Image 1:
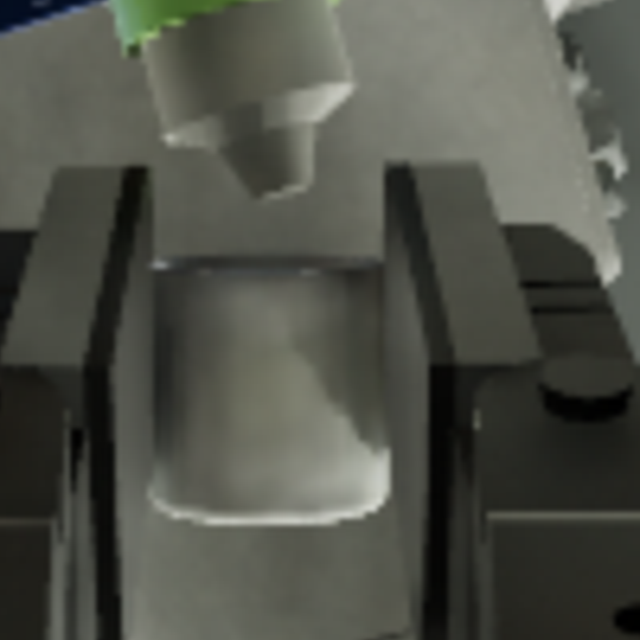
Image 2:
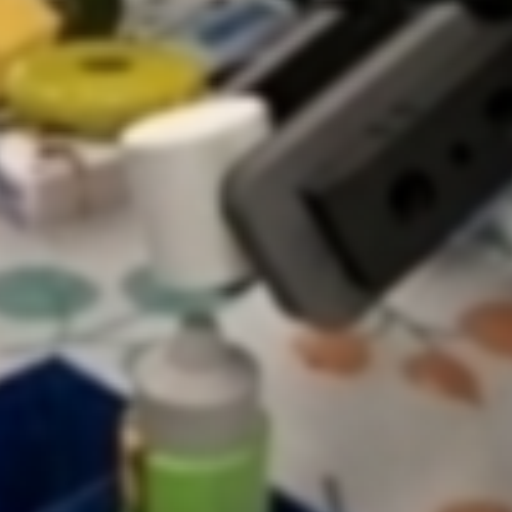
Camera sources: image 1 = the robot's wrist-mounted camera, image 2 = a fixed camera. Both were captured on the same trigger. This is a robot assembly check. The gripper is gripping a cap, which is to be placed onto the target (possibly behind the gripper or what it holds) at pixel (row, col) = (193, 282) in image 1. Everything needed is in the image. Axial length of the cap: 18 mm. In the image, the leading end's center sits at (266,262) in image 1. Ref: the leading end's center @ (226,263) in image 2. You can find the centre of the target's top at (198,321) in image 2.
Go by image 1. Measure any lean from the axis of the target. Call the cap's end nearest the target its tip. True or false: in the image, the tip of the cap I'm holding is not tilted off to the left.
True
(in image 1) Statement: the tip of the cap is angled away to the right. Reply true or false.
true
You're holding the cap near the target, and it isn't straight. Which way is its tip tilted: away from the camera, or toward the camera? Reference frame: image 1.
toward
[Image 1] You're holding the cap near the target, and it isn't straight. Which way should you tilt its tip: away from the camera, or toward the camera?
away
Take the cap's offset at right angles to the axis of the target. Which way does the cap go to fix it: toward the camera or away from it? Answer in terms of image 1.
Away from the camera, 5.2 mm.
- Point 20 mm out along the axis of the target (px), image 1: (352,444)
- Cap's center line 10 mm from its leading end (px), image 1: (267,395)
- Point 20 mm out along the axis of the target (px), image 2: (200,162)
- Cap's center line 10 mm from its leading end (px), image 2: (207,183)
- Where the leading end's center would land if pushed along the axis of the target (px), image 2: (225,301)
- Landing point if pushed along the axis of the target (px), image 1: (248,196)
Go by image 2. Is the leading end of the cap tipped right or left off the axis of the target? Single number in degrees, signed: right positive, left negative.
14
